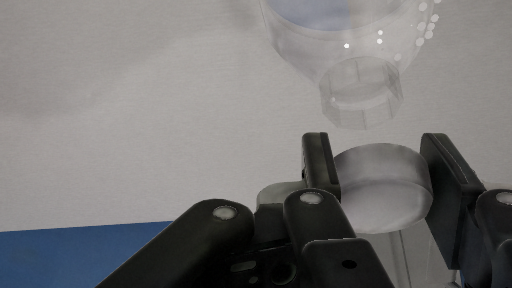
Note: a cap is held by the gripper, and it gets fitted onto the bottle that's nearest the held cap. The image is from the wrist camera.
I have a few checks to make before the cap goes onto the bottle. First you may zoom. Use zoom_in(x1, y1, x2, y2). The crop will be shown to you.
zoom_in(210, 0, 450, 240)
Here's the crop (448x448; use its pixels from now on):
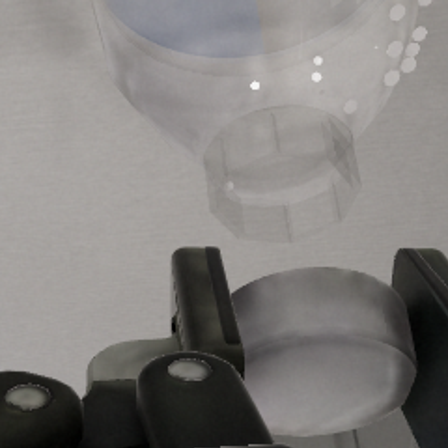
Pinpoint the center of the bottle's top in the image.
[285, 199]
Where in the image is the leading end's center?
[306, 322]
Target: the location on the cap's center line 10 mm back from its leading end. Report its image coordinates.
[313, 379]
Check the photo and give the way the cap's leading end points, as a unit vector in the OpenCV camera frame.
[0.01, -0.80, 0.60]
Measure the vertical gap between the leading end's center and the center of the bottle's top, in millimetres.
22 mm
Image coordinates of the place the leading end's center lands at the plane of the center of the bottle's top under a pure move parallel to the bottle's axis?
[288, 209]
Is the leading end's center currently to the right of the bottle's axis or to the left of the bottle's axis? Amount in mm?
0 mm
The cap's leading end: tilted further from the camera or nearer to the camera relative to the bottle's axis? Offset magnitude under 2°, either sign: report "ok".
ok
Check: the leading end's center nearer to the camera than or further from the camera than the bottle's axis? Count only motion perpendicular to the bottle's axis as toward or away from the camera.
further
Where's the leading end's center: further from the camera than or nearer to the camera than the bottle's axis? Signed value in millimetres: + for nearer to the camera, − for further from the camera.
-3
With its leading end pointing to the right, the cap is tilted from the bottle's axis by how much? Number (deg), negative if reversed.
1
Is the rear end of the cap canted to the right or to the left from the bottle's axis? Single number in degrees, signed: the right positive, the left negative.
-1
